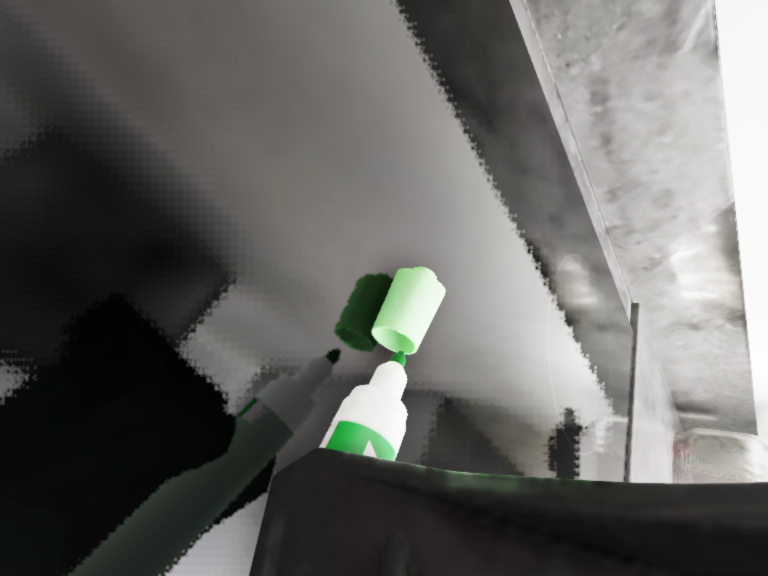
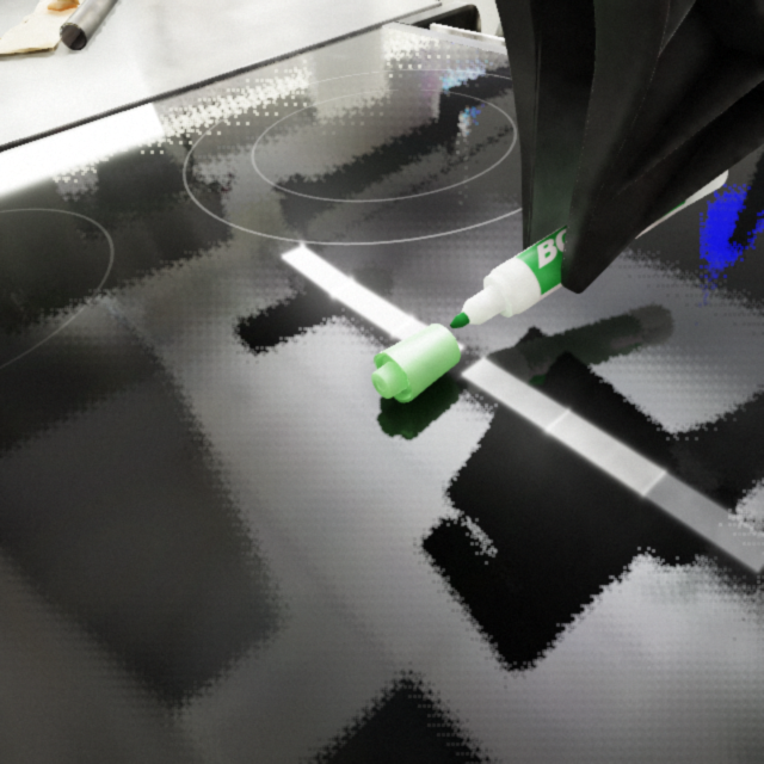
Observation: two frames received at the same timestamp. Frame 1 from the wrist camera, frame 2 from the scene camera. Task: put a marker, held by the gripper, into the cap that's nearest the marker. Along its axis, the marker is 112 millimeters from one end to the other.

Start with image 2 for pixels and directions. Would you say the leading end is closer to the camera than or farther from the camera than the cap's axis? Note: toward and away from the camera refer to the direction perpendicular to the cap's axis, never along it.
Closer
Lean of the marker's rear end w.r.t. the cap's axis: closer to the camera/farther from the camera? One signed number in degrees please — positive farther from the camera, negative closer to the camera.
-16
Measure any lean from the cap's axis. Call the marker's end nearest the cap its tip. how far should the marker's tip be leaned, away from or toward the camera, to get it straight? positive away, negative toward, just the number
-16°
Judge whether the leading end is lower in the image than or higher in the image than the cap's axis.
Higher
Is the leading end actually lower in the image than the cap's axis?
No
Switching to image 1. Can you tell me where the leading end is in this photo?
[401, 352]
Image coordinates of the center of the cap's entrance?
[393, 340]
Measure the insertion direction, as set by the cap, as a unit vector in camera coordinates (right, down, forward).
[0.40, -0.76, 0.52]
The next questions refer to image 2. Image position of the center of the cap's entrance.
[443, 344]
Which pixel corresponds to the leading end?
[451, 326]
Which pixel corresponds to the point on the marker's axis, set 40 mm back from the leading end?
[546, 266]
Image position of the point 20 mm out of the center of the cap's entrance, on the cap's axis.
[484, 316]
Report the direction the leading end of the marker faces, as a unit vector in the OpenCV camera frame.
[-0.83, 0.53, -0.15]
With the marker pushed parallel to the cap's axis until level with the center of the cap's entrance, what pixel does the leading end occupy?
[442, 332]
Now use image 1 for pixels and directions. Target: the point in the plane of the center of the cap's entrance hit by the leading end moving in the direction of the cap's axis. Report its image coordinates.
[406, 341]
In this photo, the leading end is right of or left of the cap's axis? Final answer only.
Right
